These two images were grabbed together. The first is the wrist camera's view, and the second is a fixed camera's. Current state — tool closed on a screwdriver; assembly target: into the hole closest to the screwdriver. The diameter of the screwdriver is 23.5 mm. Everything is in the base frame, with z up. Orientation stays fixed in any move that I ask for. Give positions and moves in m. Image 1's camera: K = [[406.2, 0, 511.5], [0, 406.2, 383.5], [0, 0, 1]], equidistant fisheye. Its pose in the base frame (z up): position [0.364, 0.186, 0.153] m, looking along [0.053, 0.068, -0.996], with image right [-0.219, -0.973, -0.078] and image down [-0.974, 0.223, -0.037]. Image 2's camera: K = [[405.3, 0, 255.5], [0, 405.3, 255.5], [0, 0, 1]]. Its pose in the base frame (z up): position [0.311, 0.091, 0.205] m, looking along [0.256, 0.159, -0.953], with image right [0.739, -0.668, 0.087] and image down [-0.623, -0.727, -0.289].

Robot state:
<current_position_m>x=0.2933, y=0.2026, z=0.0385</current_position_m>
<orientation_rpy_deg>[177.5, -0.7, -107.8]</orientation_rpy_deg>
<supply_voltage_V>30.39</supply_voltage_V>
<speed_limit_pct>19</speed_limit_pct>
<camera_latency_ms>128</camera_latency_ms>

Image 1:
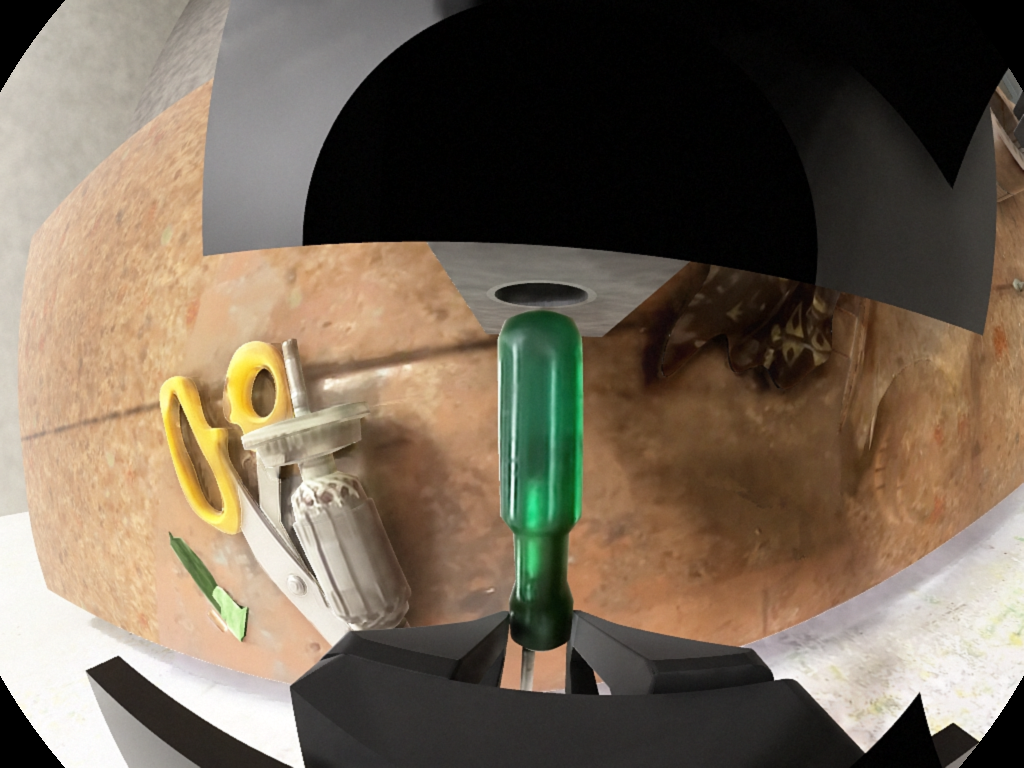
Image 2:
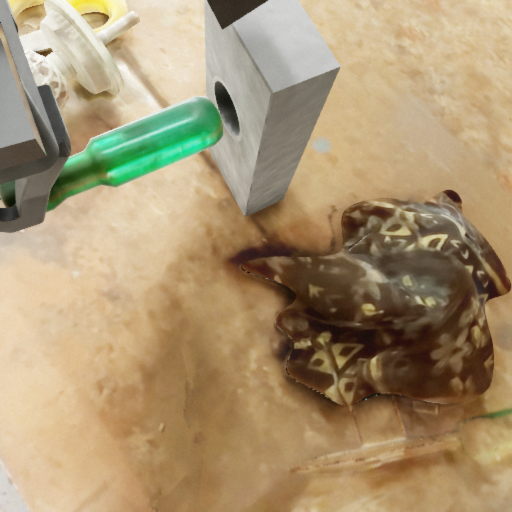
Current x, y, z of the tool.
x=0.2933, y=0.2026, z=0.0385
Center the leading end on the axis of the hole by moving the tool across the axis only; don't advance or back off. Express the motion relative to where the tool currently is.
x=-0.0001, y=-0.0005, z=0.0027
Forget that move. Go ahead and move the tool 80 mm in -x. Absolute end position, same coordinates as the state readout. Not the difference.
x=0.2133, y=0.2026, z=0.0385
